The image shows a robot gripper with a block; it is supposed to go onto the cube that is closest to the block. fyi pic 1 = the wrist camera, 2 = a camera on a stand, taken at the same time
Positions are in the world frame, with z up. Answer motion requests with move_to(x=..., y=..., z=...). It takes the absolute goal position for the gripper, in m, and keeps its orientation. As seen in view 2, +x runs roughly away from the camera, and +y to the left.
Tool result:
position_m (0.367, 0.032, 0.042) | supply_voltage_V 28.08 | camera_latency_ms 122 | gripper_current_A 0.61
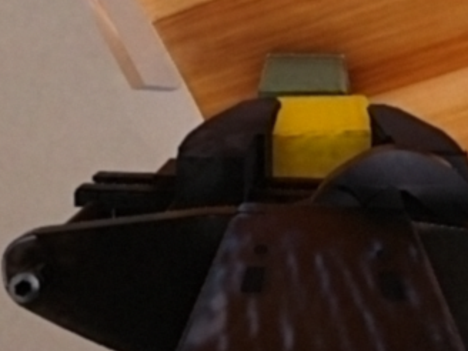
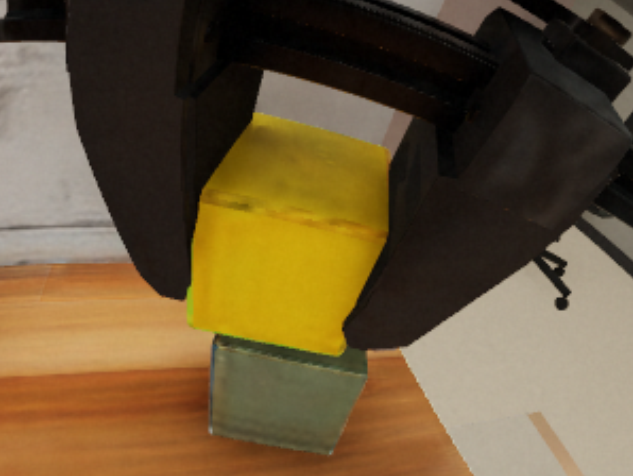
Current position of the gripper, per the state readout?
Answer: (0.367, 0.032, 0.042)

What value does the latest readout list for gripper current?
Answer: 0.61 A
